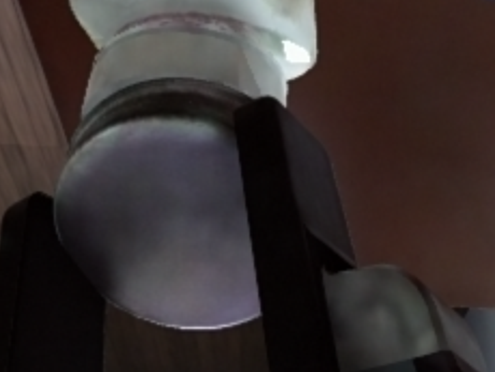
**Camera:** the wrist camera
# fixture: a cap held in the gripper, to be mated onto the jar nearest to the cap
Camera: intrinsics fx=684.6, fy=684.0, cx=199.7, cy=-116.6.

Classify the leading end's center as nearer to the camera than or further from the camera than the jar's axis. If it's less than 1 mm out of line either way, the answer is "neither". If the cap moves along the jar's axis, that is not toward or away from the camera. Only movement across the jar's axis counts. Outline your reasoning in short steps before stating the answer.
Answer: Leading end at [188, 184], jar at [182, 135]
Gap along the axis ≈ 9.2 mm
Pushed straight on, it lands at [193, 137]
Its miss has a component of 0.5 px further from the camera
Scale that way ≈ 2.88 px/mm
Offset = 0.5 / 2.88 = 0.2 mm
Answer: neither
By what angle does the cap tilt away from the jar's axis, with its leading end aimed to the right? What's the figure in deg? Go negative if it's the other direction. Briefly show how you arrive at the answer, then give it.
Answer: Leading end at [188, 184]
10 mm back along its center line: [178, 228]
If it were straight, that would be at [182, 243]
The difference has a component of 5.9 px to the left
At about 6.08 px/mm, that's 5.9 / 6.08 = 1.0 mm
Its tail end leans asin(1.0 / 10) = 6° that way, so its leading end points to the right
Answer: 6
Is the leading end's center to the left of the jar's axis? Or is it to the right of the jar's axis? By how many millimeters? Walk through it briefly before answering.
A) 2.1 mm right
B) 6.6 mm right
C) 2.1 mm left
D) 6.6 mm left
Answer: Leading end at [188, 184], jar at [182, 135]
Gap along the axis ≈ 9.2 mm
Pushed straight on, it lands at [193, 137]
Its miss has a component of 11.2 px to the right
Scale that way ≈ 5.34 px/mm
Offset = 11.2 / 5.34 = 2.1 mm
Answer: A
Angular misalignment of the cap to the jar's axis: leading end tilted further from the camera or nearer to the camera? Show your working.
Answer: If it were straight, the cap would be seen about 63° from end-on
It's seen about 42° from end-on
Its tail end leans 63 - 42 = 21° nearer to the camera, so its leading end points further from the camera
Answer: further
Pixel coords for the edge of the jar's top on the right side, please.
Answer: [285, 147]
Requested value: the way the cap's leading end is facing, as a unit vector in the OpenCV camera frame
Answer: [0.15, -0.30, 0.94]
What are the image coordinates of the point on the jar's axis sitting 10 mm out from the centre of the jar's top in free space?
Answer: [176, 187]
